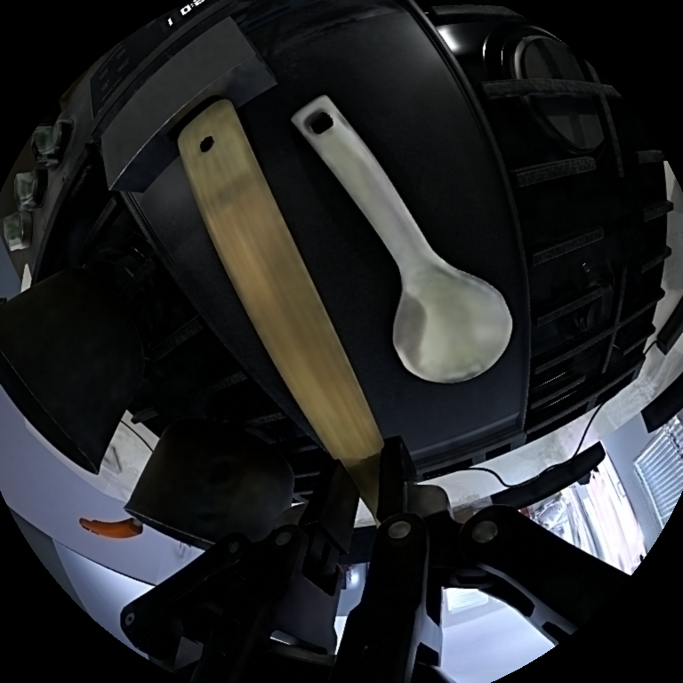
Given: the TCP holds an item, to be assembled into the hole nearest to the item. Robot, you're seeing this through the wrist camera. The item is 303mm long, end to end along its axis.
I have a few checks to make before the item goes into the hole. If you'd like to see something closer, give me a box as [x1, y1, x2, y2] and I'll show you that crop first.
[60, 30, 410, 380]
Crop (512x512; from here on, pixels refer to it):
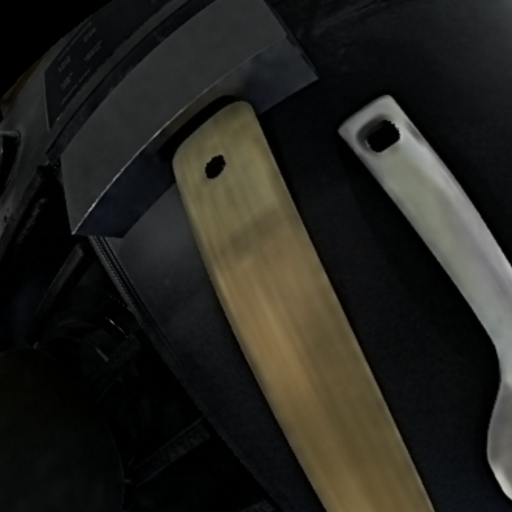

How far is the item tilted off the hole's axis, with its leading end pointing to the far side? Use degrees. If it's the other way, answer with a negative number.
+4

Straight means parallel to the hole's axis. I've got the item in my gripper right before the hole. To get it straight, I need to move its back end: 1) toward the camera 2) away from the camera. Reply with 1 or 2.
2

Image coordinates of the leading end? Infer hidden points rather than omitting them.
(207, 129)

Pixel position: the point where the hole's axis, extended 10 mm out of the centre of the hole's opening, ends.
(200, 152)

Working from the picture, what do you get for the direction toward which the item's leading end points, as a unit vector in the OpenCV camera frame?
[-0.43, -0.89, -0.18]

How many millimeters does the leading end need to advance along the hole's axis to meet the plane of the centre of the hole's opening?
2 mm

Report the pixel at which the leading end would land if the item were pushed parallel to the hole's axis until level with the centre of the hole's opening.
(205, 123)

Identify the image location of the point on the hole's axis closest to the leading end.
(194, 134)

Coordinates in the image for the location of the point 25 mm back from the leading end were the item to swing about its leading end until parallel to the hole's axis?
(232, 193)
